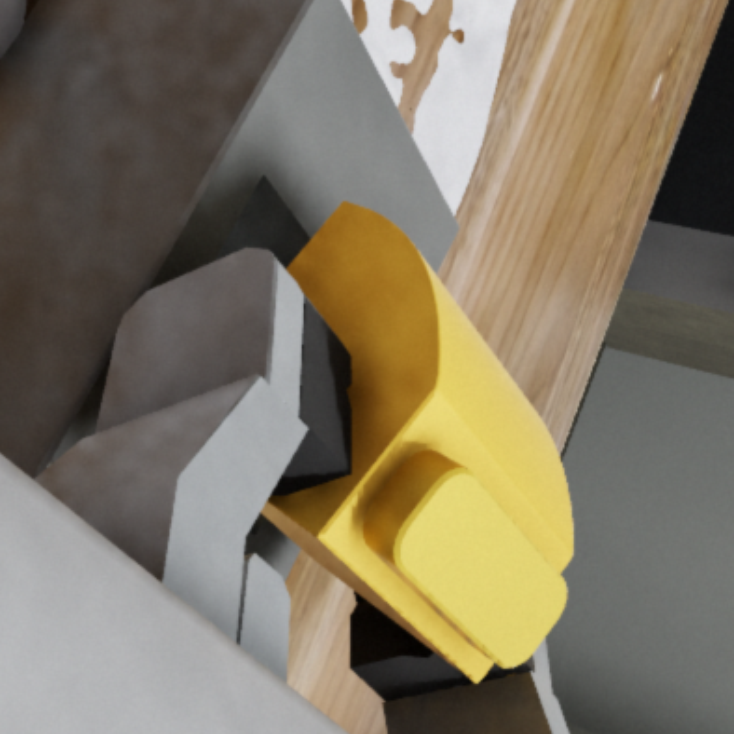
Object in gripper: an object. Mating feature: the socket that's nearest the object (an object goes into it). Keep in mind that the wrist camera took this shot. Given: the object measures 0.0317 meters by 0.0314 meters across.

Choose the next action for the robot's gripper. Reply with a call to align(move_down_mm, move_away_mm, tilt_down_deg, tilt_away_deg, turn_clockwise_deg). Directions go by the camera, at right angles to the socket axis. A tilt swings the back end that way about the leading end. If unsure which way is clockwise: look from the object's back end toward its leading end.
align(0.1, -1.7, -7, 17, -4)
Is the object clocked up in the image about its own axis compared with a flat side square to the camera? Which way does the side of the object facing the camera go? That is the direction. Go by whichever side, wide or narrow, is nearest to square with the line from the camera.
Yes
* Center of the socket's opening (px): [259, 367]
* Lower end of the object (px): [327, 389]
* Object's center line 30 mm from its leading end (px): [514, 492]
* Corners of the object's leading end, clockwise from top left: [342, 198], [469, 364], [314, 560], [156, 419]
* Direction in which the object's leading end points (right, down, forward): [-0.56, -0.29, 0.77]
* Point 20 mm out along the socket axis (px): [403, 415]
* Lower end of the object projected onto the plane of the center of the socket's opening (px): [266, 369]
